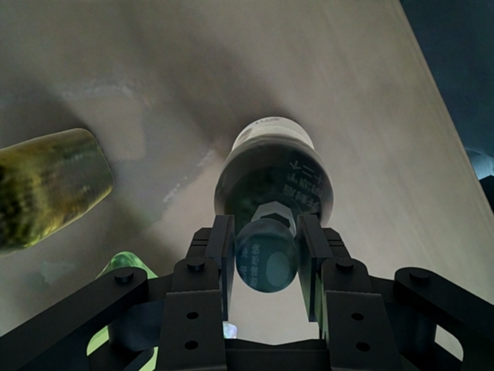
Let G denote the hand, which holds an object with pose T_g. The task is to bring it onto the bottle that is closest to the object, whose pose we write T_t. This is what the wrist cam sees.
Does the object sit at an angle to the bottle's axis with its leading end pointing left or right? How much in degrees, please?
3 deg left

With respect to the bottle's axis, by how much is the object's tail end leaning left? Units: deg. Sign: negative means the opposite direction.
-3

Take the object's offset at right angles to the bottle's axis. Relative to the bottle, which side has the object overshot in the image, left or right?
Left

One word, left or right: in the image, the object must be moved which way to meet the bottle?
right

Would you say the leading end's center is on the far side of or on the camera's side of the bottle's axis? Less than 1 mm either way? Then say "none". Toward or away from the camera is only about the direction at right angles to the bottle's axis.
none

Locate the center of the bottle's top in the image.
(273, 231)

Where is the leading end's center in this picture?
(265, 247)

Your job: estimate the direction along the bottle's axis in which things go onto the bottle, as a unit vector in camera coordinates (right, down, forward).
[0.06, -0.26, 0.96]

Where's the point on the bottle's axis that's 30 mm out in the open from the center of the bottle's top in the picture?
(273, 261)

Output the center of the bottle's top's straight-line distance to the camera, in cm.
17.8 cm

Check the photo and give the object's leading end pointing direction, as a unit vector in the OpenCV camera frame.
[0.00, -0.26, 0.97]

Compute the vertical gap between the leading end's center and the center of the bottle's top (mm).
18

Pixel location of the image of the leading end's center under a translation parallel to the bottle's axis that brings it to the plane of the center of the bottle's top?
(266, 231)

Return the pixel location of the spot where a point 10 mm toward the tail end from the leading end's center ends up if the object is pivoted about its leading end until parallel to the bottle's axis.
(265, 258)

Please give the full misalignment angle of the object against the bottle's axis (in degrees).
3
